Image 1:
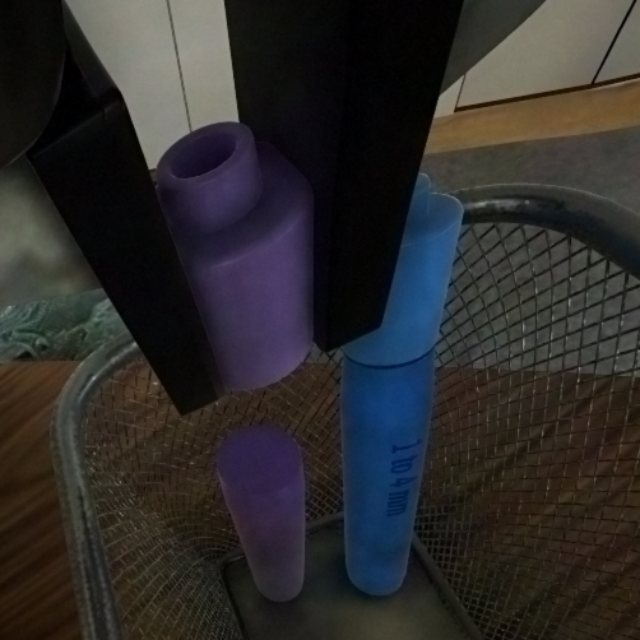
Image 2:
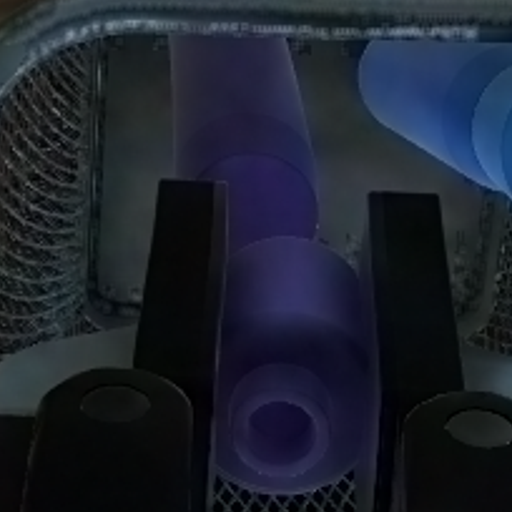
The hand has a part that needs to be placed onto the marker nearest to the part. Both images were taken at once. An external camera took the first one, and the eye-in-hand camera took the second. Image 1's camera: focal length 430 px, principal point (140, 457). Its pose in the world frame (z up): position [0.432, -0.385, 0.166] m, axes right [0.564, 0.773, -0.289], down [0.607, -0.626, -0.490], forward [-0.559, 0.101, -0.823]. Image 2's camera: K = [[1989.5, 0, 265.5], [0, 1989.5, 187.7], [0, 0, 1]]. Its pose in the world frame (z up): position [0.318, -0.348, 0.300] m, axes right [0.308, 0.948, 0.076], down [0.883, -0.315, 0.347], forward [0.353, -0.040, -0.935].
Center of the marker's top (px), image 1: (257, 458)
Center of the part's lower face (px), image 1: (251, 344)
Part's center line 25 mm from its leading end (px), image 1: (206, 162)
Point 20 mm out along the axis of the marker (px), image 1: (249, 393)
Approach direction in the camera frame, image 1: [0.29, 0.49, 0.82]
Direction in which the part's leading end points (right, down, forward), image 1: [0.37, 0.43, 0.82]
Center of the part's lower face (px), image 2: (286, 307)
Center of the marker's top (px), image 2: (250, 218)
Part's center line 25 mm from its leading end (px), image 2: (282, 427)
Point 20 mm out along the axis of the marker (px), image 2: (263, 288)
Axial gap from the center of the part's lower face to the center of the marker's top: 28.2 mm
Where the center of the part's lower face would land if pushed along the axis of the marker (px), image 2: (265, 205)
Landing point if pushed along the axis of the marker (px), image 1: (262, 448)
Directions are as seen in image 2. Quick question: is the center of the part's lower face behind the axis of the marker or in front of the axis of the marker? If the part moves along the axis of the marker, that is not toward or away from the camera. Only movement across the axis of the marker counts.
In front
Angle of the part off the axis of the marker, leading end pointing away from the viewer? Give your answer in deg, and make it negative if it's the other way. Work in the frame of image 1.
+3
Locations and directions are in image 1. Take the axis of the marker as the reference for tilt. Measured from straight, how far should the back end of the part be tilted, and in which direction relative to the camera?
3°, away from the camera
